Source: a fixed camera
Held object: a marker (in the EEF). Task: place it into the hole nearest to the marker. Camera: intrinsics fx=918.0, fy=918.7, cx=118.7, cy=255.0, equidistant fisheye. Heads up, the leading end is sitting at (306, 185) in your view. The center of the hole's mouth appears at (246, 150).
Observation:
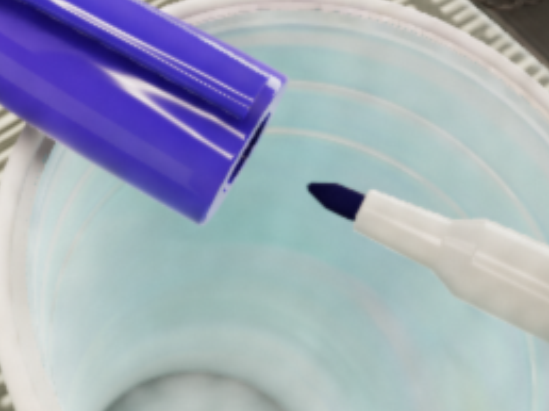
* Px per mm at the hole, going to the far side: 0.7
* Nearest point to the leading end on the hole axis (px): (307, 184)
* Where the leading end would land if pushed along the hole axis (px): (249, 152)
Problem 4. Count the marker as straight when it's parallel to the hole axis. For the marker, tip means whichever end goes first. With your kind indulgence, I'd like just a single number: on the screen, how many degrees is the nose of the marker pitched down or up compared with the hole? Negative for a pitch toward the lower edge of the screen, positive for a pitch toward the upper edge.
-6°
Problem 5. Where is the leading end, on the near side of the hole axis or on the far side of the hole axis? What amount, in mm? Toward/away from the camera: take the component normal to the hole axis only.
Can't tell exactly from this view: somewhere between 1.0 mm to the far side and 15.0 mm to the far side. I'd look again from closer, or from another side.
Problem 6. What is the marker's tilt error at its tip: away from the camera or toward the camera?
The tip is off by 8° away from the camera.
